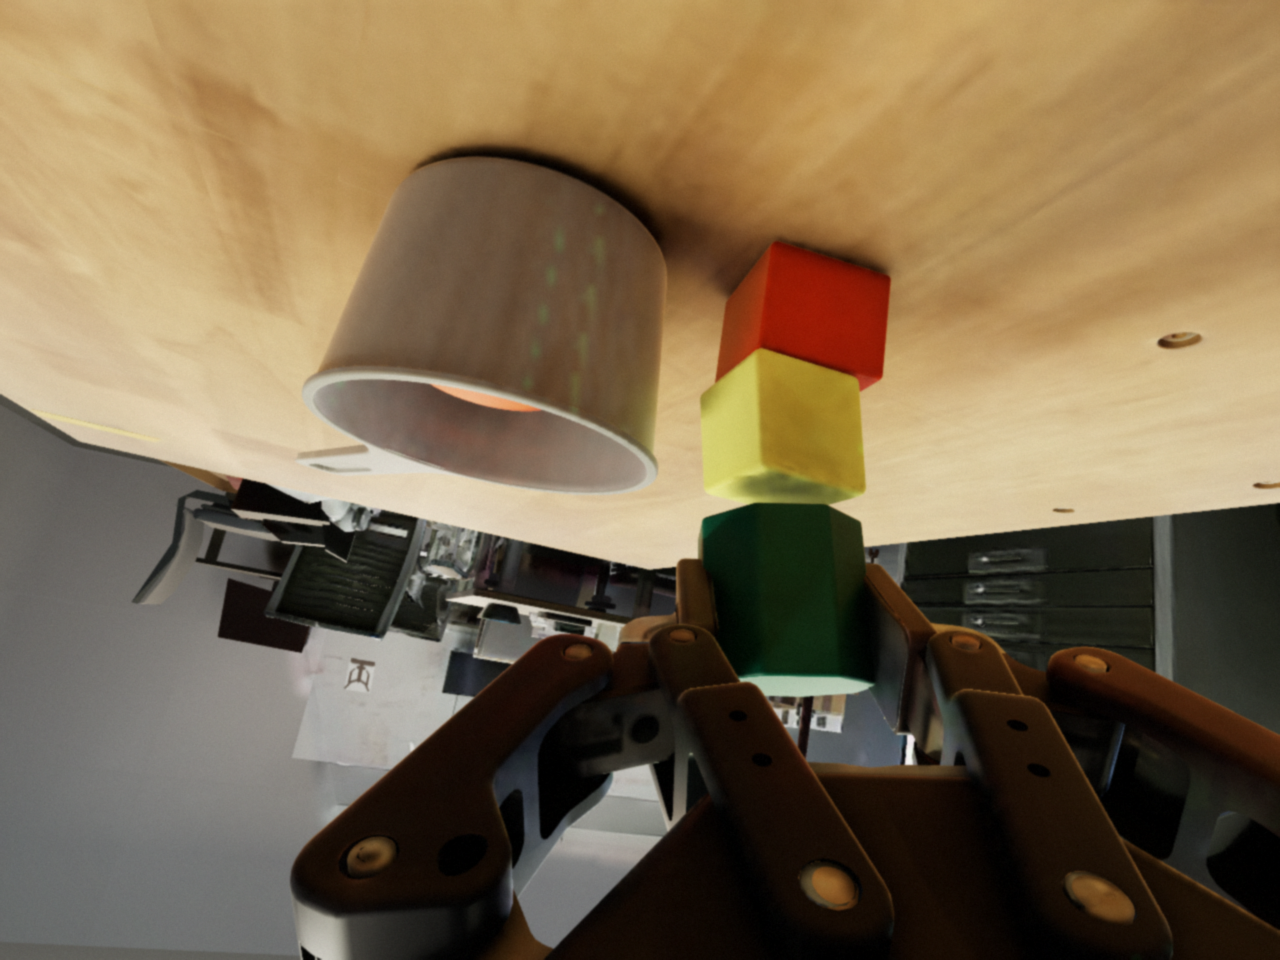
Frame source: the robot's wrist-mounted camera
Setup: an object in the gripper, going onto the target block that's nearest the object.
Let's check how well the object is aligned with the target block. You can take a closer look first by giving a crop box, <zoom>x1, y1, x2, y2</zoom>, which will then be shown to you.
<zoom>630, 380, 990, 740</zoom>
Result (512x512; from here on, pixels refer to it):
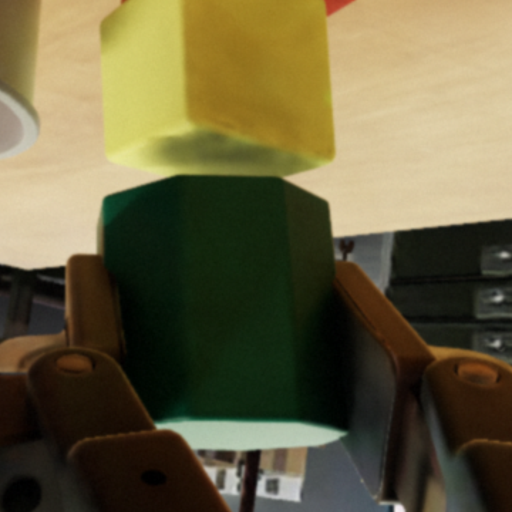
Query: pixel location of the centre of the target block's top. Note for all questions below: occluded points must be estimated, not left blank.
[211, 165]
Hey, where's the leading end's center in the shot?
[207, 212]
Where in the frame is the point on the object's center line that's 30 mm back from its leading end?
[217, 389]
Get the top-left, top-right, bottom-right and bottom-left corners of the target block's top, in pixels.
[102, 163], [187, 127], [338, 167], [231, 195]
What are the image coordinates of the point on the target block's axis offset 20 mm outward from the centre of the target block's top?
[198, 277]
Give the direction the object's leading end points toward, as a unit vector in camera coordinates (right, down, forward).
[0.02, -0.92, 0.40]
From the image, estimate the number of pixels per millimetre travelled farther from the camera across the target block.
1.4
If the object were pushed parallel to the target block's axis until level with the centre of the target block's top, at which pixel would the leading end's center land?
[213, 164]
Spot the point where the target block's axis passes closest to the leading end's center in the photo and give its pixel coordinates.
[205, 213]
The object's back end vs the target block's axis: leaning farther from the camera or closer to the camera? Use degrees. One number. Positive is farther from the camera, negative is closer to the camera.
-8
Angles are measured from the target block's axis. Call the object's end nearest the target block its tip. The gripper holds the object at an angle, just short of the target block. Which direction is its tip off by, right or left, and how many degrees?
Left, 10 degrees
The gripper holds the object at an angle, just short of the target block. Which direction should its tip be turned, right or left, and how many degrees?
Right, 10 degrees
